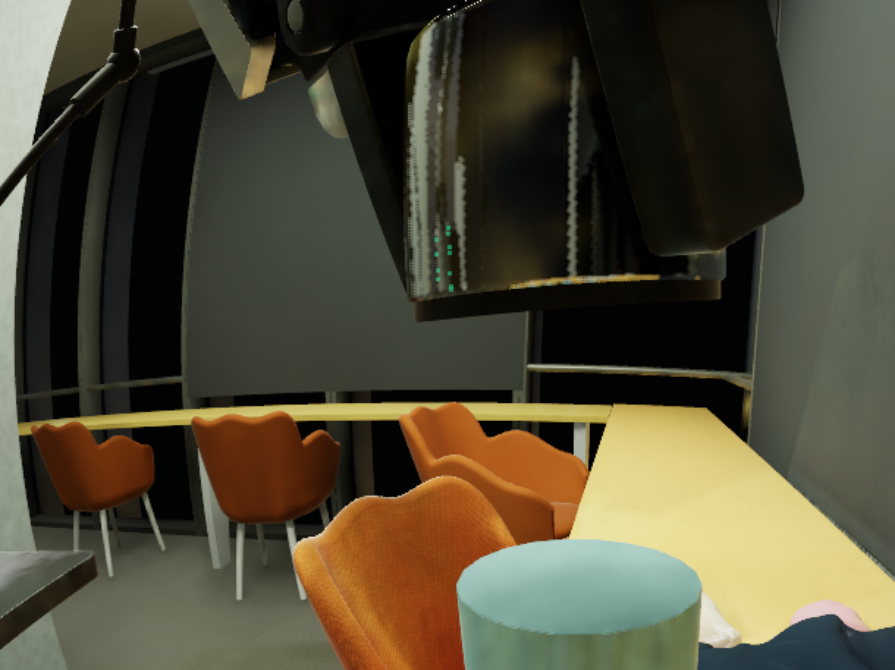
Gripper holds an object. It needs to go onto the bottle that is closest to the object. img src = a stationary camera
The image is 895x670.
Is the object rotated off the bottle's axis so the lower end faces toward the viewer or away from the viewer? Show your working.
If it were straight, the object would be seen about 93° from end-on
It's seen about 88° from end-on
Its tail end leans 93 - 88 = 5° toward the viewer, so its lower end points away from the viewer
Final answer: Away

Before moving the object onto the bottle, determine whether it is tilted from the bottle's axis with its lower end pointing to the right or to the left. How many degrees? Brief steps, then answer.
Lower end at x=567, y=307
30 mm back along its center line: x=565, y=67
If it were straight, that would be at x=590, y=75
The difference has a component of 25.0 px to the left
At about 8.29 px/mm, that's 25.0 / 8.29 = 3.0 mm
Its tail end leans asin(3.0 / 30) = 6° that way, so its lower end points to the right
Final answer: 6° right

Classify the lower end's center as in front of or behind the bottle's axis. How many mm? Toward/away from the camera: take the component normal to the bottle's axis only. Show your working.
Lower end at x=567, y=307, bottle at x=579, y=576
Gap along the axis ≈ 33.8 mm
Pushed straight on, it lands at x=562, y=578
Its miss has a component of 1.9 px toward the viewer
Scale that way ≈ 2.82 px/mm
Offset = 1.9 / 2.82 = 0.7 mm
Final answer: 0.7 mm in front
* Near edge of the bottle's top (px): x=582, y=631
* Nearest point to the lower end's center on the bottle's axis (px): x=586, y=308
